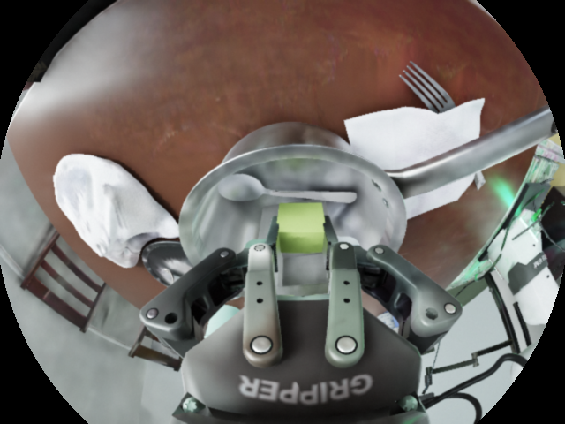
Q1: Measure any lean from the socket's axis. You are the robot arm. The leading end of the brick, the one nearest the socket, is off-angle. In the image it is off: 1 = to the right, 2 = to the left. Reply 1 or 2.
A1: 2
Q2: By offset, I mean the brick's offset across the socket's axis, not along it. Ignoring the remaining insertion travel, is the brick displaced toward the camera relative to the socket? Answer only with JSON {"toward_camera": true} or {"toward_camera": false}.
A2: {"toward_camera": false}
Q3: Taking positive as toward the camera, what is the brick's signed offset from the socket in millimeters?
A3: -18.1 mm
